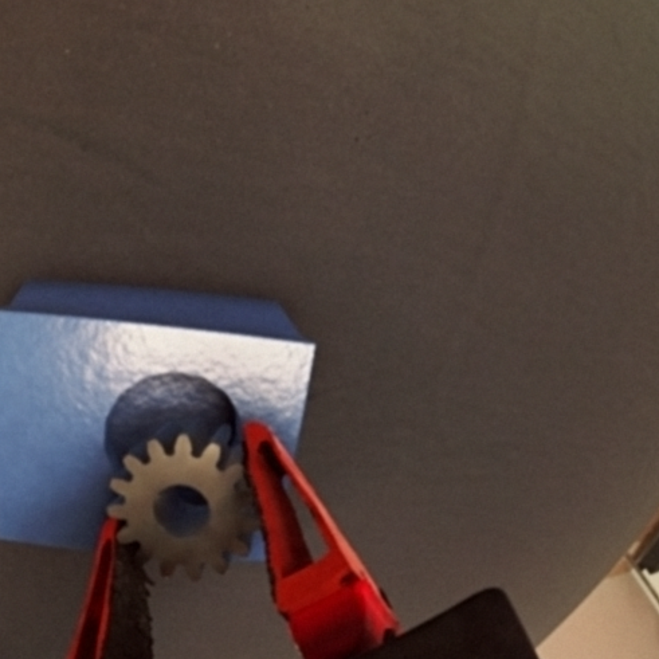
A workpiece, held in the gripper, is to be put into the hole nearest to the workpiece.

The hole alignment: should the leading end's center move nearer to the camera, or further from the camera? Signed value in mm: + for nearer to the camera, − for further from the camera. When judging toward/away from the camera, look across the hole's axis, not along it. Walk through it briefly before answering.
Leading end at (198, 483), hole at (173, 439)
Gap along the axis ≈ 7.2 mm
Pushed straight in, it lands at (196, 473)
Its miss has a component of 37.2 px further from the camera
Scale that way ≈ 2.85 px/mm
Offset = 37.2 / 2.85 = 13.1 mm
Answer: +13.1
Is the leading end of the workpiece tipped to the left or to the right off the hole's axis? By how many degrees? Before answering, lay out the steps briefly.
Leading end at (198, 483)
20 mm back along its center line: (185, 505)
If it were straight, that would be at (204, 514)
The difference has a component of 17.0 px to the left
At about 3.64 px/mm, that's 17.0 / 3.64 = 4.7 mm
Its tail end leans asin(4.7 / 20) = 14° that way, so its leading end points to the right
Answer: right, 14°
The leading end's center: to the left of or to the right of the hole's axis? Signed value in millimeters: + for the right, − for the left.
+5.8
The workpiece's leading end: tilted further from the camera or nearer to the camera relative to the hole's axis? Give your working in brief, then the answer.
Leading end at (198, 483)
20 mm back along its center line: (185, 505)
If it were straight, that would be at (204, 514)
The difference has a component of 10.5 px nearer to the camera
At about 3.14 px/mm, that's 10.5 / 3.14 = 3.3 mm
Its tail end leans asin(3.3 / 20) = 9° that way, so its leading end points further from the camera
Answer: further
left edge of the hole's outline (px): (104, 448)
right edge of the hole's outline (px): (242, 429)
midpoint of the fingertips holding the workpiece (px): (178, 484)
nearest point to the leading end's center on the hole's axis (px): (174, 447)
